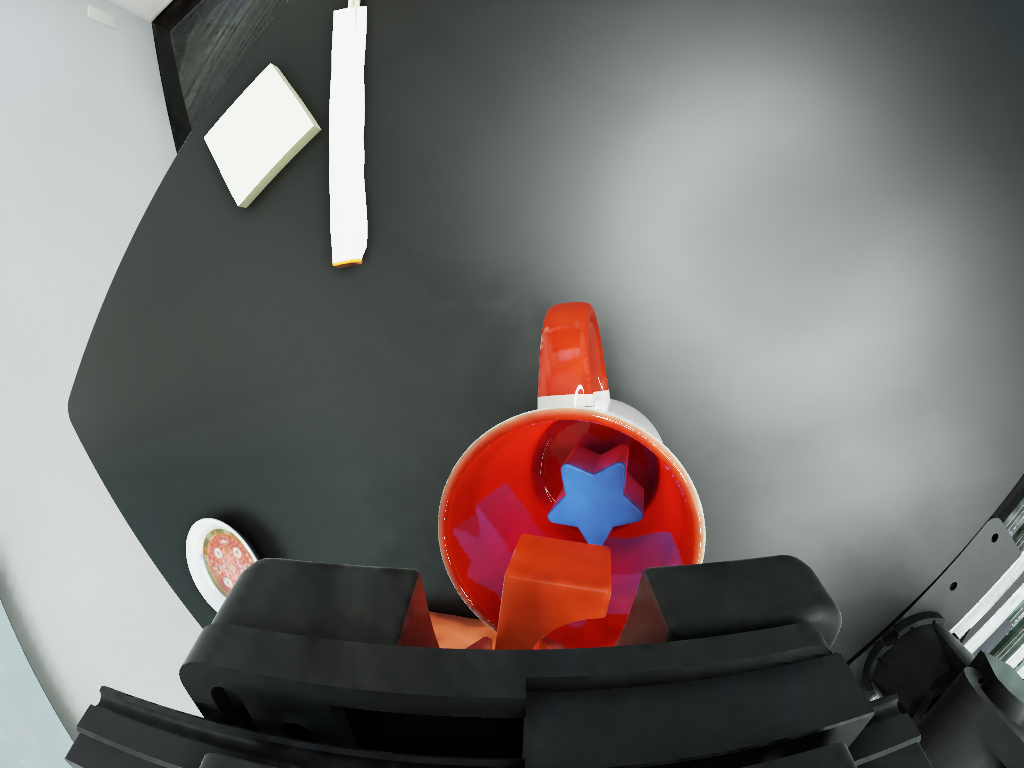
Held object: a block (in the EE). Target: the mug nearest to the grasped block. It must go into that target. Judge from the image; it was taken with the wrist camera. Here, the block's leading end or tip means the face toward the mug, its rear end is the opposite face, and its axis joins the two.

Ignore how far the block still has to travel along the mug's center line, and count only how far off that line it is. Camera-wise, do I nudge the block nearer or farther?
nearer
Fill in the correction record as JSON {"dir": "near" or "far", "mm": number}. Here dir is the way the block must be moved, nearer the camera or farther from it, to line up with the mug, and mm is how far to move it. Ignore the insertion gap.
{"dir": "near", "mm": 26.5}
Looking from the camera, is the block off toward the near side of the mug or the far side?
Far side
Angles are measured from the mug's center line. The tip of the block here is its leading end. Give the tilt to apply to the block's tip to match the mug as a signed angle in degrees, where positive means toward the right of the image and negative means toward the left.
+5°
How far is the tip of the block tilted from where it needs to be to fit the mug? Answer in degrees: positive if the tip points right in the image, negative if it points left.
-5°
